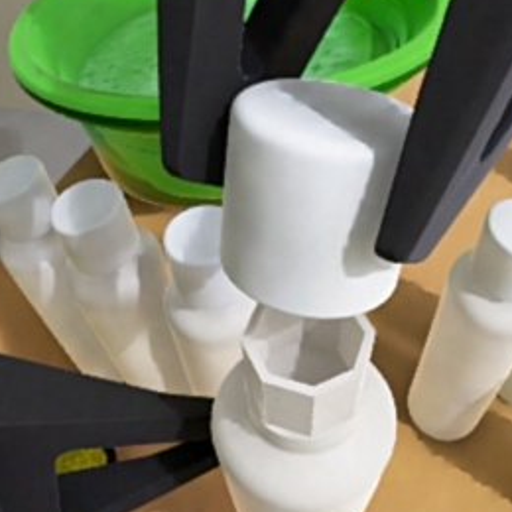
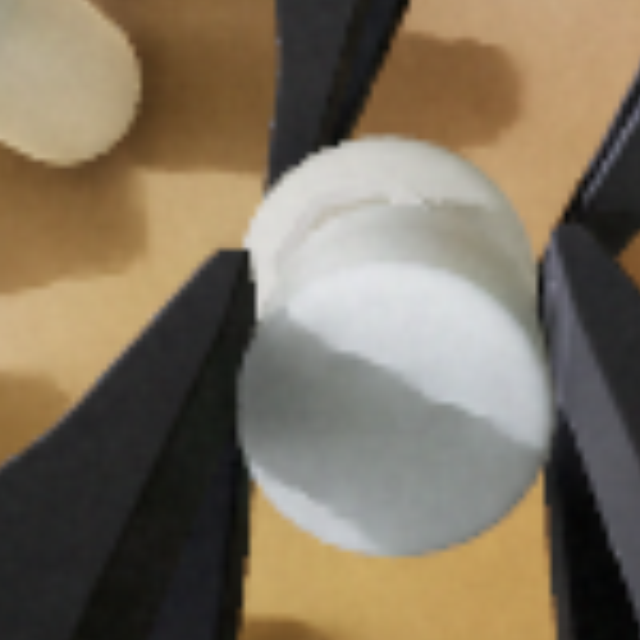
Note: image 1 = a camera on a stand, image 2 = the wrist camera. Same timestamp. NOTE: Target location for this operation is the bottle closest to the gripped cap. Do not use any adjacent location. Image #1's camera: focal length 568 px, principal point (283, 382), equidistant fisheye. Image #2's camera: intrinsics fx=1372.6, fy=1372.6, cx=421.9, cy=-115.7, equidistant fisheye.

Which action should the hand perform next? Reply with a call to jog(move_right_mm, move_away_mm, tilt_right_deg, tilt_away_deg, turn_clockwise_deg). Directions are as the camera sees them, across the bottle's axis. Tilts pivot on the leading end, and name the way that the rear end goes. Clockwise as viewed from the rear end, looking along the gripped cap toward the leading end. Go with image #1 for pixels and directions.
jog(0.1, -6.5, -7, -15, 0)
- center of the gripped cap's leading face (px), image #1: (308, 260)
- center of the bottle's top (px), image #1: (307, 335)
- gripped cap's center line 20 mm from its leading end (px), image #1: (332, 129)
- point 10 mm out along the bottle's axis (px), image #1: (308, 294)
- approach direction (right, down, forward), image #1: [0.02, 0.47, 0.88]
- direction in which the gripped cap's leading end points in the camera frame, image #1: [-0.12, 0.67, 0.74]
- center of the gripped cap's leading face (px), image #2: (400, 334)
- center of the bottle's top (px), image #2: (371, 277)
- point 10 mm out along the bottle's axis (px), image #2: (365, 274)
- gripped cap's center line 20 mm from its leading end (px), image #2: (395, 408)
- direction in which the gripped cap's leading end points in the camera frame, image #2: [0.00, 0.03, 1.00]
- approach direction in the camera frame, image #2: [0.02, 0.31, 0.95]
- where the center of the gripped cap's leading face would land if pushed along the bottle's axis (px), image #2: (404, 333)
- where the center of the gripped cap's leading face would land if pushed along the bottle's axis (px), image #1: (307, 299)
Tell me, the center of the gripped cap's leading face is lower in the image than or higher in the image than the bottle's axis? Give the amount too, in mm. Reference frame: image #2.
lower, 6 mm
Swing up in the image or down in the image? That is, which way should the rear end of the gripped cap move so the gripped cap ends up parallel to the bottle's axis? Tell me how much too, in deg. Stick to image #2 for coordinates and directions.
up, 16 degrees
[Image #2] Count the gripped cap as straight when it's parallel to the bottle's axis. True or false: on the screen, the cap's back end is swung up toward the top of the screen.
False
